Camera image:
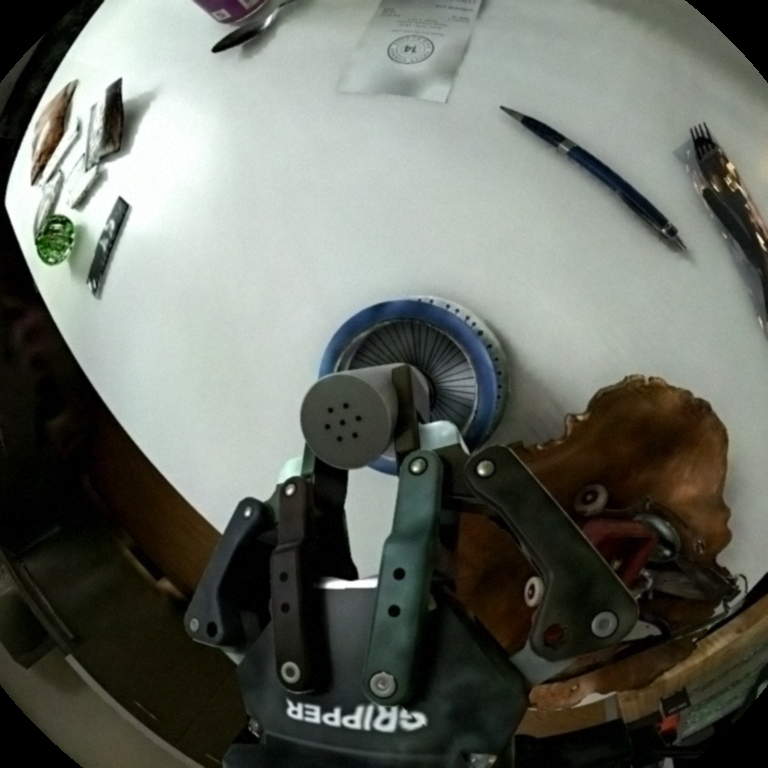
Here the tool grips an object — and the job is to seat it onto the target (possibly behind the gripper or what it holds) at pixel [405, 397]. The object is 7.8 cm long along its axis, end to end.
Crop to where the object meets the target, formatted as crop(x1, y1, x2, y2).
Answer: crop(310, 340, 490, 520)
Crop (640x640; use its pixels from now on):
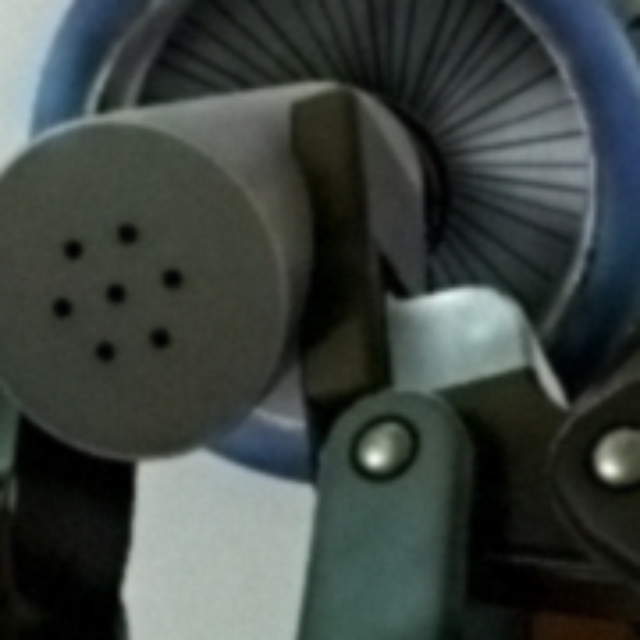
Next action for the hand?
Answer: Tilt the object's rear end 2 deg right and 6 deg toward the bottom of the picture, pivoting on its leading end. Shift the object 2.1 mm right and 4.3 mm toward the bottom of the picture. Then push it straight on.
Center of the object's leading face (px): (318, 187)
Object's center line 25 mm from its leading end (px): (275, 210)
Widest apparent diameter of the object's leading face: 209 px
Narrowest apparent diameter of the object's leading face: 201 px
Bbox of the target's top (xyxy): [249, 110, 435, 295]
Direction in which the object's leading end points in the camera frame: [0.27, -0.10, 0.96]
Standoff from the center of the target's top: 7.1 mm
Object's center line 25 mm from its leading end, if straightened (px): (281, 229)
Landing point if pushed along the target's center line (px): (327, 176)
